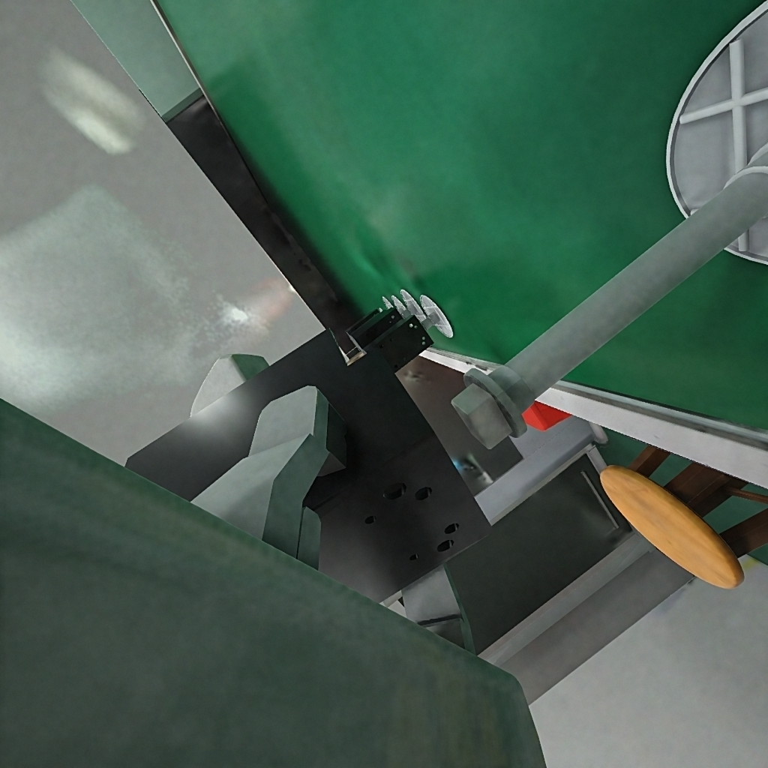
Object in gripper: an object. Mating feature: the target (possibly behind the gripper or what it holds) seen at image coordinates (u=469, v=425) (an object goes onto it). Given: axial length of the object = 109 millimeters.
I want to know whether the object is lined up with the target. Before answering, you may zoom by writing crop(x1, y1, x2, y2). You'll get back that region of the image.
crop(250, 300, 550, 600)
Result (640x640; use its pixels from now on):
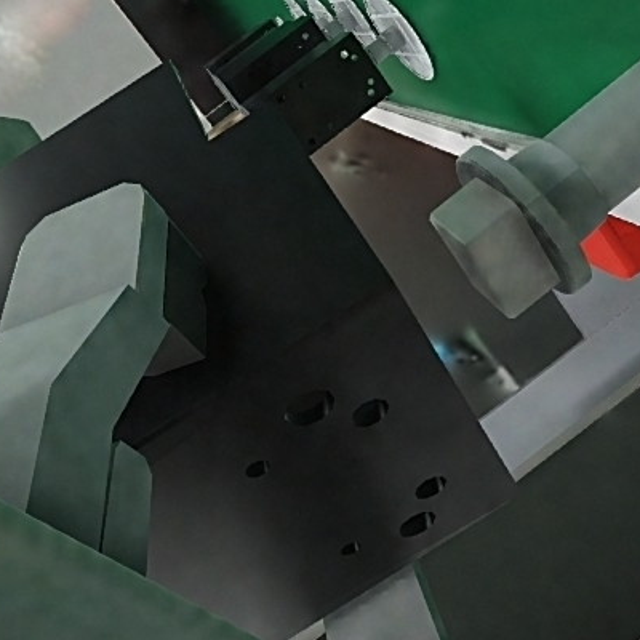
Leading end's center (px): [401, 304]
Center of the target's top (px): [468, 268]
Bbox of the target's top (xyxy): [424, 212, 513, 325]
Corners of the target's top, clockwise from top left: [424, 212], [463, 246], [513, 325], [472, 286]
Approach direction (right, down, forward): [0.79, -0.61, 0.01]
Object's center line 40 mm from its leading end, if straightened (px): [198, 460]
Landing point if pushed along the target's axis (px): [463, 256]
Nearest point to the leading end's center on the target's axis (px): [408, 314]

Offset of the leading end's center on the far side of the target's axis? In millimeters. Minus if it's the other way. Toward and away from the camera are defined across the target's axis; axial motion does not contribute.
-4.5

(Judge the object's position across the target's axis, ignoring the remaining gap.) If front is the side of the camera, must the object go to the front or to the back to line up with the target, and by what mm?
To the back, 4.5 mm.

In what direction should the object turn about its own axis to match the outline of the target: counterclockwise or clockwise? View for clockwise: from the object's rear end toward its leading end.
Counterclockwise

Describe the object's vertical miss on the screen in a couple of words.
Too far up

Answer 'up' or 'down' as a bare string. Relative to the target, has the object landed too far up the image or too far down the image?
up

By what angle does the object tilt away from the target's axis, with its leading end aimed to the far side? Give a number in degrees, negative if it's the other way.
0

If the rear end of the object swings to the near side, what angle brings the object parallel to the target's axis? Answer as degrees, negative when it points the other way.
0
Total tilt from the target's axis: 5°
